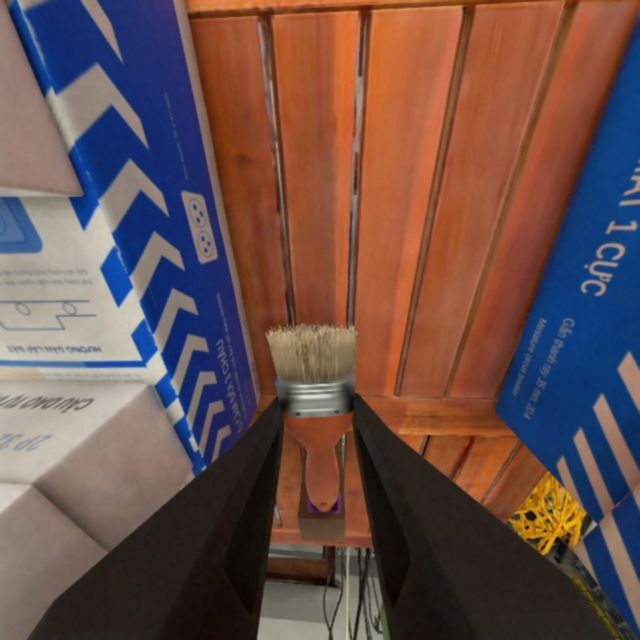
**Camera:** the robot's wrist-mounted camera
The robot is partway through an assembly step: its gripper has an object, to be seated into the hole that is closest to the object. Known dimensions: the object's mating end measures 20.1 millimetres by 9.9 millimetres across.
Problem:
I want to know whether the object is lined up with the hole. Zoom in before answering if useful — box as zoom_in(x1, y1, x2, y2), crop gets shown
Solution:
zoom_in(270, 440, 370, 540)
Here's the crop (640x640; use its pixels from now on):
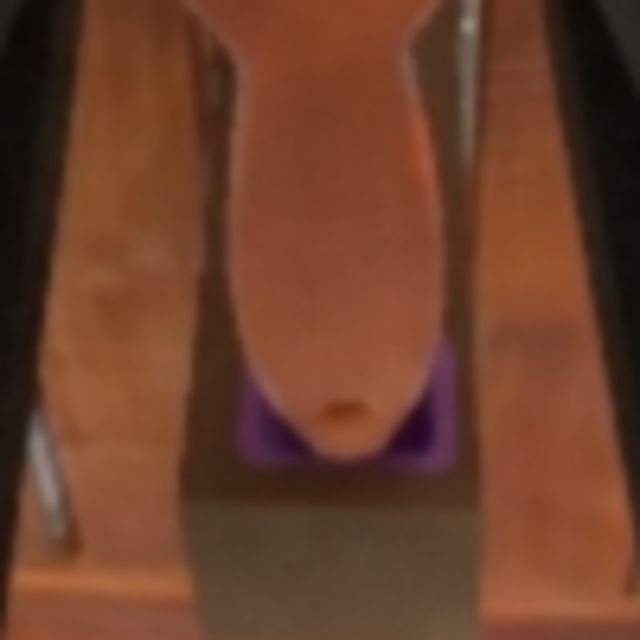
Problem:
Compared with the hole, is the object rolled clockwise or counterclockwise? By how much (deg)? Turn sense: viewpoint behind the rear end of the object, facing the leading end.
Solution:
counterclockwise, 4 degrees
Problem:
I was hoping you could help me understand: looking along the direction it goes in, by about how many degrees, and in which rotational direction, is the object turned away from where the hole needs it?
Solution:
4° counterclockwise
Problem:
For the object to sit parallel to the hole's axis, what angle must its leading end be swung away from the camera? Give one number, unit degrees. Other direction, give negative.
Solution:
-4
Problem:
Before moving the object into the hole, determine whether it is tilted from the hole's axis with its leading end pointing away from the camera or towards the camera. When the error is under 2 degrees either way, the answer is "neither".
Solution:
away
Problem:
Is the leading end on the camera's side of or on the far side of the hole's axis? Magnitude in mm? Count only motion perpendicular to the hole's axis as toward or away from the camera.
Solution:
camera's side, 3 mm
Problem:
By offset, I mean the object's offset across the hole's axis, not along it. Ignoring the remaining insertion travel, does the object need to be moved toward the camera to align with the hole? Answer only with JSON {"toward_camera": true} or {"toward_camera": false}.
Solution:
{"toward_camera": false}
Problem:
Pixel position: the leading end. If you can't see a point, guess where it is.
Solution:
(348, 421)
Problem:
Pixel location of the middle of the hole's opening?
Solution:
(347, 396)
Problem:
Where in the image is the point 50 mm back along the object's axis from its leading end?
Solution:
(334, 213)
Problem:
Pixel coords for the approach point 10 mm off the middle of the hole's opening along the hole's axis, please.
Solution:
(345, 353)
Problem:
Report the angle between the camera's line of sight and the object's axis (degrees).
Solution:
18 degrees
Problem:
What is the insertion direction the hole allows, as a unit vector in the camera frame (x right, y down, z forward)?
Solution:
[0.04, 0.90, 0.43]
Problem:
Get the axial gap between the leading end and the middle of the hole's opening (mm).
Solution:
2 mm
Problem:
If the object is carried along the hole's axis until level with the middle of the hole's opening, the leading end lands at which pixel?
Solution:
(349, 428)
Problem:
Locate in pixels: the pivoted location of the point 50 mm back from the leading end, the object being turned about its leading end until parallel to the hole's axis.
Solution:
(334, 177)
